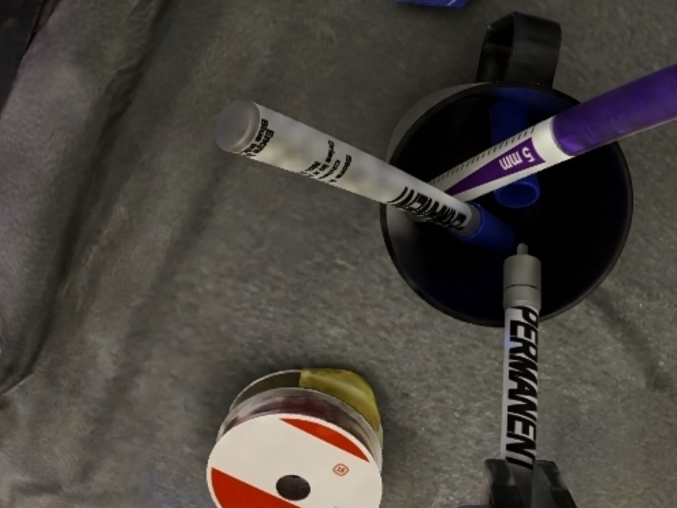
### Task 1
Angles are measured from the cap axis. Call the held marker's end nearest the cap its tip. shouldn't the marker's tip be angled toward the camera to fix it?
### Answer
no

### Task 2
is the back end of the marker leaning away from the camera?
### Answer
yes

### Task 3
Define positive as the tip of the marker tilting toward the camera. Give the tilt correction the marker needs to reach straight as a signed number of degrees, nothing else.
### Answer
-2

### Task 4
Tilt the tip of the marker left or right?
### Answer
Left
